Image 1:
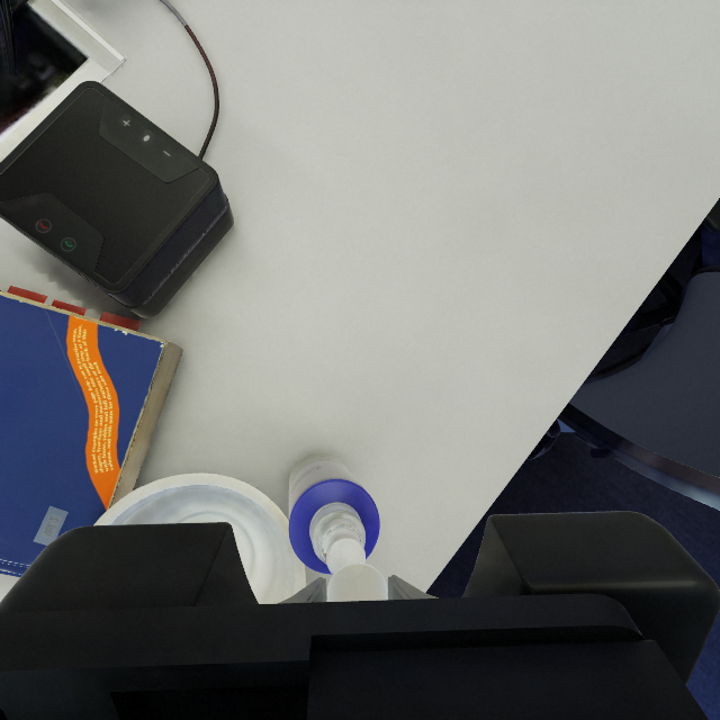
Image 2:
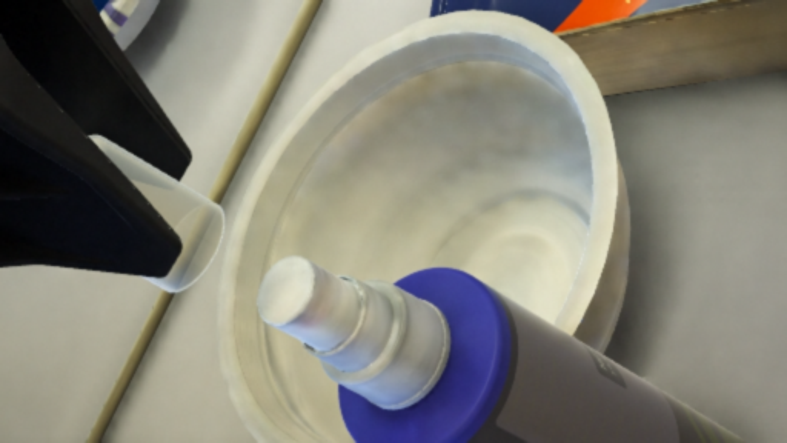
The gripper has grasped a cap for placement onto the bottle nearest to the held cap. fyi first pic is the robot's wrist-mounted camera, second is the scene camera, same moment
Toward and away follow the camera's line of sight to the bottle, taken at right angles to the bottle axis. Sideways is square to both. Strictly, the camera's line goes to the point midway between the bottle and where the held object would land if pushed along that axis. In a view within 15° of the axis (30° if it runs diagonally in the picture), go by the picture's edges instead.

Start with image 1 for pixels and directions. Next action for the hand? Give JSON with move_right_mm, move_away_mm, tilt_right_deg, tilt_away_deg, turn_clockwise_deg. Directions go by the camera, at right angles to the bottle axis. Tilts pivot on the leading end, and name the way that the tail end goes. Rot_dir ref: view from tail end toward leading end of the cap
{"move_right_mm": 0.5, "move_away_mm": -2.1, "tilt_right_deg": 10, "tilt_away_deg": -4, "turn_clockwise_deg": 0}
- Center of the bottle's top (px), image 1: (346, 558)
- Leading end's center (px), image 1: (357, 592)
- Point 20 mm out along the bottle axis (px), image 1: (353, 576)
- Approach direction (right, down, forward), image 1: [-0.16, 0.11, 0.98]
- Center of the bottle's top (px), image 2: (283, 289)
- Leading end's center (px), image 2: (191, 247)
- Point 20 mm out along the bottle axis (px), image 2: (225, 257)
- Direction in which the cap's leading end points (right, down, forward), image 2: [0.71, 0.45, 0.55]
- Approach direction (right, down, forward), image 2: [0.61, 0.37, 0.70]
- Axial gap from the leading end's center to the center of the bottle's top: 28.9 mm
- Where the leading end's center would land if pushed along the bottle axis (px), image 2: (276, 293)
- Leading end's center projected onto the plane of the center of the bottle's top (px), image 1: (347, 563)
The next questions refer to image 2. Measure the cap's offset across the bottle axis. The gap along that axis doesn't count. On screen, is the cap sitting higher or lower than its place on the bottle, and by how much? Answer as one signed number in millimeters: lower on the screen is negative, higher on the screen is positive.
-1.6 mm
